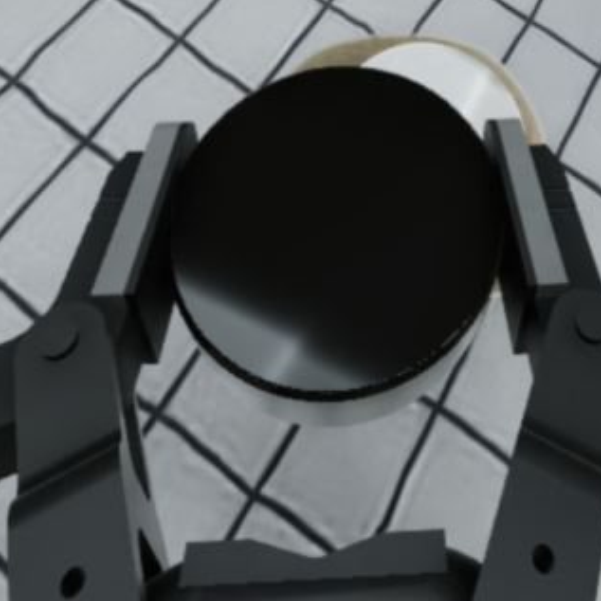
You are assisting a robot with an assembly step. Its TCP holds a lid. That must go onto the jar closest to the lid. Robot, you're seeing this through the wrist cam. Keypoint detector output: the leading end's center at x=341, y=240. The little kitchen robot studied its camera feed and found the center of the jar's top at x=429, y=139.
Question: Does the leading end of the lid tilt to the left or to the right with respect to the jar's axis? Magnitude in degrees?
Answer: Right, 6 degrees

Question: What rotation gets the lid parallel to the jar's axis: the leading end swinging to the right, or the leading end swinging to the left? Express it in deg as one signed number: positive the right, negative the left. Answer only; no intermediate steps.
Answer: -6

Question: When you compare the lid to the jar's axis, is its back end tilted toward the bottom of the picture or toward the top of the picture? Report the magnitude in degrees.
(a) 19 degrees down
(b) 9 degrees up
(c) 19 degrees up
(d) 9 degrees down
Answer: c

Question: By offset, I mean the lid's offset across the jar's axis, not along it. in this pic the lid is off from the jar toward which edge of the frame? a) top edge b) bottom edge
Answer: b
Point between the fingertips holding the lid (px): x=343, y=152
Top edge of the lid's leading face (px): x=349, y=107
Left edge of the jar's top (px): x=326, y=135
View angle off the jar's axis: 16 degrees
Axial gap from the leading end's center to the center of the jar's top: 20 mm
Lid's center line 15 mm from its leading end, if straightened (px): x=347, y=234
